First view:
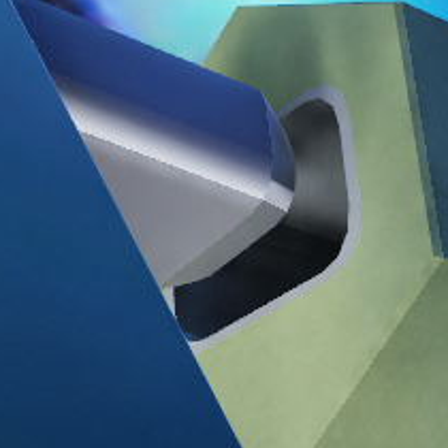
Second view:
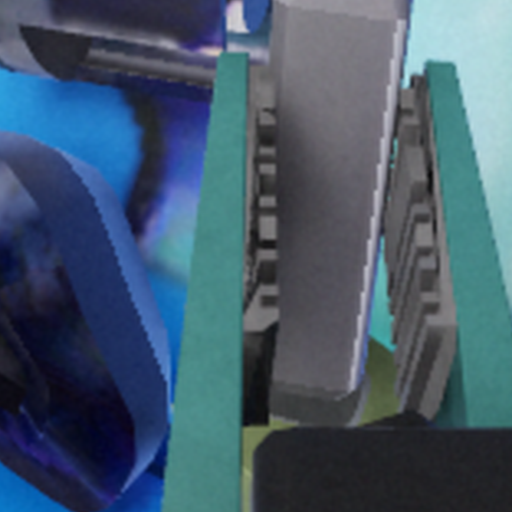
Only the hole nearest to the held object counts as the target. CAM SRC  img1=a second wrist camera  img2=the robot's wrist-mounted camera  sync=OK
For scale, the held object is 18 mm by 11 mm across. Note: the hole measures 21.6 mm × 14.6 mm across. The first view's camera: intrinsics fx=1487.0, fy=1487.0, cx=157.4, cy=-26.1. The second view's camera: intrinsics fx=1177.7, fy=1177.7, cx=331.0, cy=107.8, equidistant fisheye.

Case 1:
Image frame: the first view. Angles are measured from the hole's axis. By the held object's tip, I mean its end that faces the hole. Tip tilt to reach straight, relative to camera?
2° away from the camera.
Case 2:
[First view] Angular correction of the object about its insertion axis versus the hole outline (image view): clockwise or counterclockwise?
clockwise
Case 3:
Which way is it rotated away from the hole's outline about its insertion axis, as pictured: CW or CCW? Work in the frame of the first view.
CCW
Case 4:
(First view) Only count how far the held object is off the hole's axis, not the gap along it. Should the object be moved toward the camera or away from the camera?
away from the camera
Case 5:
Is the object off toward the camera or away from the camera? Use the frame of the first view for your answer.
toward the camera
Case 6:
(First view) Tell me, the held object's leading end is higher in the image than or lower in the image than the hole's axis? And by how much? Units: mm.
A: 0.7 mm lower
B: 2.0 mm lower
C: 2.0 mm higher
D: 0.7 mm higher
D
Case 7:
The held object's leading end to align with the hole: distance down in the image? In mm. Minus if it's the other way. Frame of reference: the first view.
+0.7
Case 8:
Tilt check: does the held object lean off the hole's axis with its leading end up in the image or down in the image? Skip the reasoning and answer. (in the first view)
Down
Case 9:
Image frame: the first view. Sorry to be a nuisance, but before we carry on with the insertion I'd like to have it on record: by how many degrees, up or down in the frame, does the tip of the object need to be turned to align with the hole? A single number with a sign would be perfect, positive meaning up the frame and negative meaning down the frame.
+2°
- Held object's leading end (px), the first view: [237, 206]
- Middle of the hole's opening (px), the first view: [253, 221]
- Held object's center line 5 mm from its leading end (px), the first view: [185, 187]
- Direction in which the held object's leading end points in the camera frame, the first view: [0.82, 0.36, 0.45]
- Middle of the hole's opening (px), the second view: [296, 386]
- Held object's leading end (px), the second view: [307, 378]
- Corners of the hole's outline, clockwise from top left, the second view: [248, 340], [368, 370], [348, 434], [221, 401]
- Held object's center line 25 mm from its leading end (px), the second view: [318, 265]
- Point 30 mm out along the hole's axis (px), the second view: [307, 256]
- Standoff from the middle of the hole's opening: 3.1 mm
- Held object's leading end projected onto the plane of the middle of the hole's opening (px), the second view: [306, 390]
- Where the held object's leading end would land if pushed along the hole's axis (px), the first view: [268, 216]
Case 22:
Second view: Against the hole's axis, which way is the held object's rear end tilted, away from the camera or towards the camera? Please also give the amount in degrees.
3 degrees away
